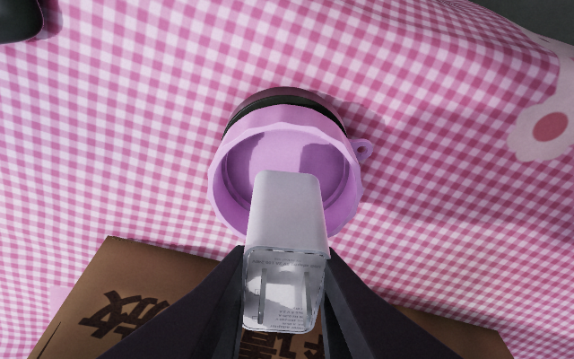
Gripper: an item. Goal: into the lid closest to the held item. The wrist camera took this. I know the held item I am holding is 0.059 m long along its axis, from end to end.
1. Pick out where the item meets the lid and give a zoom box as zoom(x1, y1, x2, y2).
zoom(110, 20, 420, 330)
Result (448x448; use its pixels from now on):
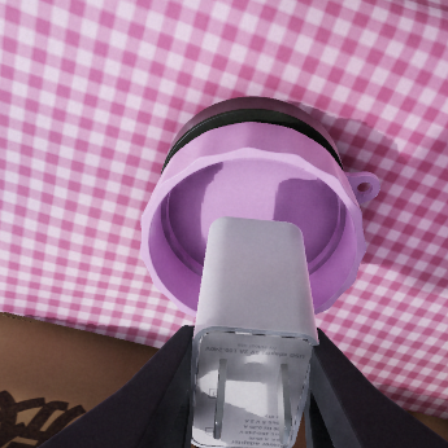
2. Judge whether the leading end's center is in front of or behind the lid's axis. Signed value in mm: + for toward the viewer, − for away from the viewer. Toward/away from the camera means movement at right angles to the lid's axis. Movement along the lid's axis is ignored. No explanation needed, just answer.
-2.9
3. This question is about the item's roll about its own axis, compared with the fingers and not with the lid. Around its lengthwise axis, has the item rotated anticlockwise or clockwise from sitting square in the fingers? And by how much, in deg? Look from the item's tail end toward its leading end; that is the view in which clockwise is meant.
6° clockwise
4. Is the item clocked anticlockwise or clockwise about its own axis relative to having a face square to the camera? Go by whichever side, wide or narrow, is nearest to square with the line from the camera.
clockwise
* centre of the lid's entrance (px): [252, 251]
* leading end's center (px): [250, 274]
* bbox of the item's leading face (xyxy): [202, 212, 304, 328]
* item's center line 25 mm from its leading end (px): [249, 335]
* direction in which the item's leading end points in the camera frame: [0.00, -0.54, 0.84]
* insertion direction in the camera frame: [0.01, -0.55, 0.83]
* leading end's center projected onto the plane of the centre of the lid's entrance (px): [250, 259]
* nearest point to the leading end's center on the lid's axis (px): [252, 266]
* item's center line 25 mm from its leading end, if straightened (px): [248, 336]
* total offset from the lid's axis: 3.0 mm
